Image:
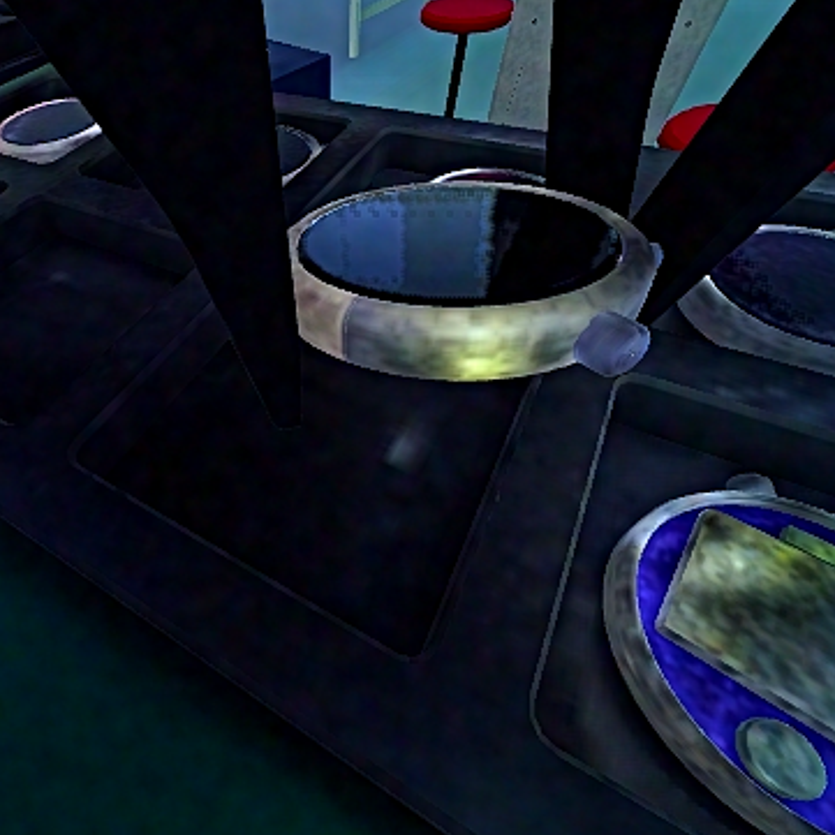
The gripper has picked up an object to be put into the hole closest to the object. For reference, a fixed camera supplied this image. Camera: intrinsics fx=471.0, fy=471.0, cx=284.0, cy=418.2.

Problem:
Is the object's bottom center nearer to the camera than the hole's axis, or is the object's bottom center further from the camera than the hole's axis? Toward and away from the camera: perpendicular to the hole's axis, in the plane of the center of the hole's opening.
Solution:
Further

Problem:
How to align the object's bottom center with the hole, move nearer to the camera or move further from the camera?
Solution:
Nearer

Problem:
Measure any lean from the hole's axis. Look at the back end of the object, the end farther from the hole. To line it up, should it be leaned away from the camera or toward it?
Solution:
Toward it

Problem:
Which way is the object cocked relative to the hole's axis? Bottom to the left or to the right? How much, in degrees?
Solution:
Right, 3°

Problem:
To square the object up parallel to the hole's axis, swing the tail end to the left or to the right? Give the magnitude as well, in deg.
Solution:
Right, 3°

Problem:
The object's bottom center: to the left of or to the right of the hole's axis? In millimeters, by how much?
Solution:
Right, 18 mm

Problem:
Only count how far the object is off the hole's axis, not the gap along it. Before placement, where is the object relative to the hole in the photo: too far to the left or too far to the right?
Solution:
It's too far to the right.

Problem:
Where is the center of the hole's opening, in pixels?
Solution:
(313, 400)

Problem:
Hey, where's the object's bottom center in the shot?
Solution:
(439, 291)

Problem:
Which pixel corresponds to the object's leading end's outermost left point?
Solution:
(281, 293)

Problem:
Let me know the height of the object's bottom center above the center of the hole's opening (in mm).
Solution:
22 mm

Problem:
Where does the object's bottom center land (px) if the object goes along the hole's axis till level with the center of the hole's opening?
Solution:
(416, 393)

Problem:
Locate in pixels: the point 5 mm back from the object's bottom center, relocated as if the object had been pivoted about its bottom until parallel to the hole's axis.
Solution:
(446, 260)
